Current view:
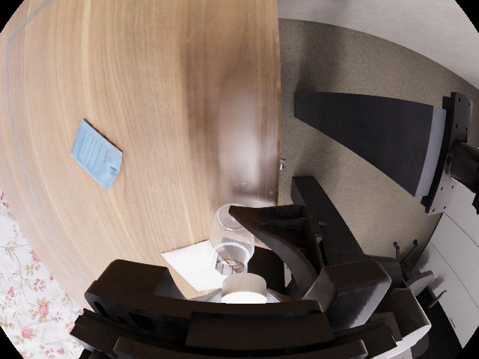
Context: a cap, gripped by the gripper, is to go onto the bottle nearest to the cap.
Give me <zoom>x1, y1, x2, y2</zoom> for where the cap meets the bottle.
<zoom>190, 220, 290, 320</zoom>
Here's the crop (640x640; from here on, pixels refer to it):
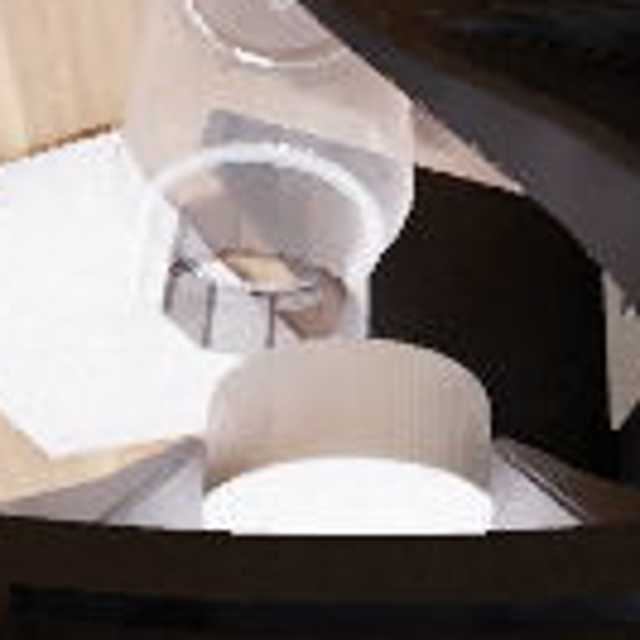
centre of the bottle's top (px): (251, 308)
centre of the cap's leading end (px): (348, 413)
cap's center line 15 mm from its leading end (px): (347, 509)
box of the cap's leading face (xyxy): [207, 336, 487, 477]
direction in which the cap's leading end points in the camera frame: [0.02, -0.45, 0.89]
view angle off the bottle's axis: 52°
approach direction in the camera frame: [0.04, -0.43, 0.90]
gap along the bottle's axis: 14.4 mm
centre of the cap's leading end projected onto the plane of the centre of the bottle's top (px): (350, 331)

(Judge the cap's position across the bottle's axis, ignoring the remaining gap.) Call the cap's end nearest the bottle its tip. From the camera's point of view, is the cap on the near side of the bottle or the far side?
The far side.

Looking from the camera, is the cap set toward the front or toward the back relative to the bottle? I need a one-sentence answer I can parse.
It is set toward the back.

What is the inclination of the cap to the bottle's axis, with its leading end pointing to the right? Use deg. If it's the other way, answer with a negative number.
-1
